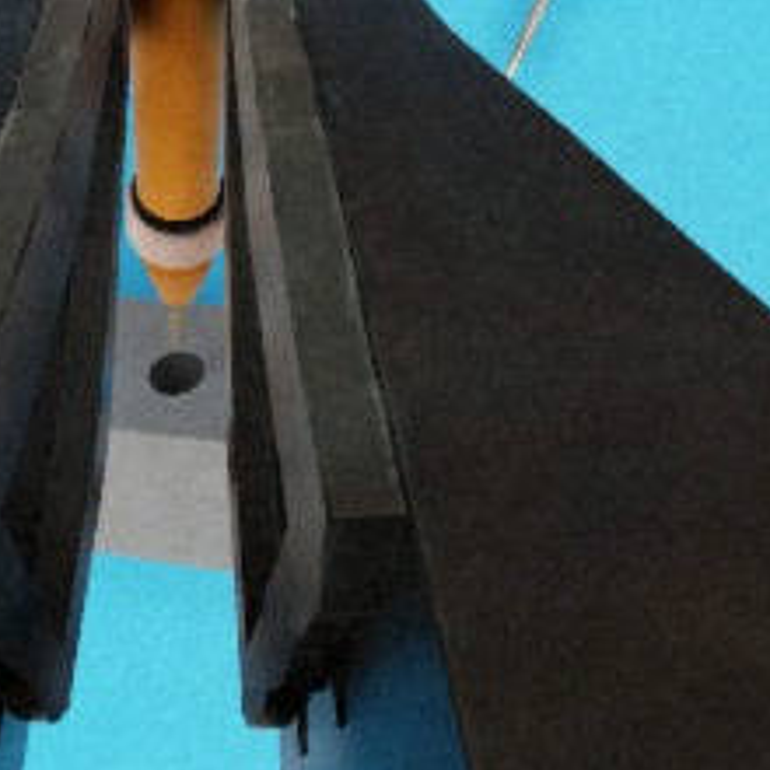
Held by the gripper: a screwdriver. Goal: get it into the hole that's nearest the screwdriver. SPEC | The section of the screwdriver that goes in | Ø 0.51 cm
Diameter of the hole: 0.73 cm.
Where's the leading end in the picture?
(177, 347)
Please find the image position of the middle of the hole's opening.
(176, 373)
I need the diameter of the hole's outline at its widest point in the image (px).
57 px
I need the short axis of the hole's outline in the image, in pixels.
42 px
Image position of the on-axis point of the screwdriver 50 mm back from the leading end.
(178, 152)
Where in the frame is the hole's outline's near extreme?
(184, 393)
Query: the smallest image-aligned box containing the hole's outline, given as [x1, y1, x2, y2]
[148, 351, 204, 395]
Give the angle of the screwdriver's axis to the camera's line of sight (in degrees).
23 degrees
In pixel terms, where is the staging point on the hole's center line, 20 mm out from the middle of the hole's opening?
(139, 284)
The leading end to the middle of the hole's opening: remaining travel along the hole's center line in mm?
7 mm
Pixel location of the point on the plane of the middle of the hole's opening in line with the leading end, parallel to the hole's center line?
(188, 375)
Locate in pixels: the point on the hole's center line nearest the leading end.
(164, 344)
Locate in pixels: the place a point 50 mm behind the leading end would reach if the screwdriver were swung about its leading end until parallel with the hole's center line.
(71, 69)
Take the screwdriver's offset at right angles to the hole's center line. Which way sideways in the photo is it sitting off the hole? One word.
right
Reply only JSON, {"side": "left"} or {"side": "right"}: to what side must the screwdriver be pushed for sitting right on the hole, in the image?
{"side": "left"}
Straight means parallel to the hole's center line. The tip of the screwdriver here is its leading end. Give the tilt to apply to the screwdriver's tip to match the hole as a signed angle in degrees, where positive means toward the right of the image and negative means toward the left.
+8°
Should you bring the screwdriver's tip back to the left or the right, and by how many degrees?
The right, 8°
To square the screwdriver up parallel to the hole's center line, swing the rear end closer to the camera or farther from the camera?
Farther
